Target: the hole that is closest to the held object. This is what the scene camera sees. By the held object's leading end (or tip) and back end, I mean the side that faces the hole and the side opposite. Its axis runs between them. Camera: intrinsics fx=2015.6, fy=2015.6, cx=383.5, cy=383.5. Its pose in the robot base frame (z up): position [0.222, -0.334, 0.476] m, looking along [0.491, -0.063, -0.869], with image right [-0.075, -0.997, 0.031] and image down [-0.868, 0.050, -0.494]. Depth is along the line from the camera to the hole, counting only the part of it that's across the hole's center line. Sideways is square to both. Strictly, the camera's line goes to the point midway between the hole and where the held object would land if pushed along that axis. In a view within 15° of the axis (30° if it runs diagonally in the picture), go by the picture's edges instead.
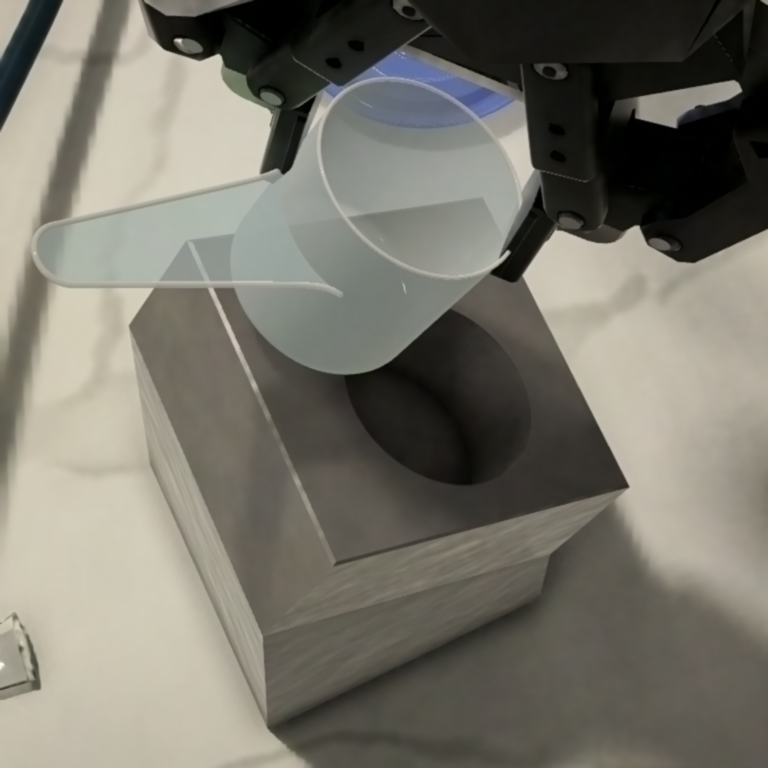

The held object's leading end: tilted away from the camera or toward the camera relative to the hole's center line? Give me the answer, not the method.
Away
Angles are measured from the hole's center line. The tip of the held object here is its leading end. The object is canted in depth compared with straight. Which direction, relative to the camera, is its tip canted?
Away from the camera
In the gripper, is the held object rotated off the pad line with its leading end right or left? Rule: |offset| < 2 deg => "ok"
Left
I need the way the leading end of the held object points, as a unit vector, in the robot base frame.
[0.03, 0.43, -0.90]
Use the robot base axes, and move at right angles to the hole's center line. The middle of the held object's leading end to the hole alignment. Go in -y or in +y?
-y
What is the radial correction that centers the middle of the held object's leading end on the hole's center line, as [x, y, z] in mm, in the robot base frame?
[-16.2, -29.3, -13.0]
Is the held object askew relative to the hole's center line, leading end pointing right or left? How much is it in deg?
3 deg left
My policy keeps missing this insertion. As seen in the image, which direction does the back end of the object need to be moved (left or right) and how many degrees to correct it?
Left, 3 degrees
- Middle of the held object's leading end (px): [319, 287]
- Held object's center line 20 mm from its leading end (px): [361, 242]
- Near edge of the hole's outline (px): [387, 453]
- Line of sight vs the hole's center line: 42 deg
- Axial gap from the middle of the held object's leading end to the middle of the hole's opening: 8 mm
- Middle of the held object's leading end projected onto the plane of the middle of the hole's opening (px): [305, 305]
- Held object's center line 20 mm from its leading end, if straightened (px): [359, 237]
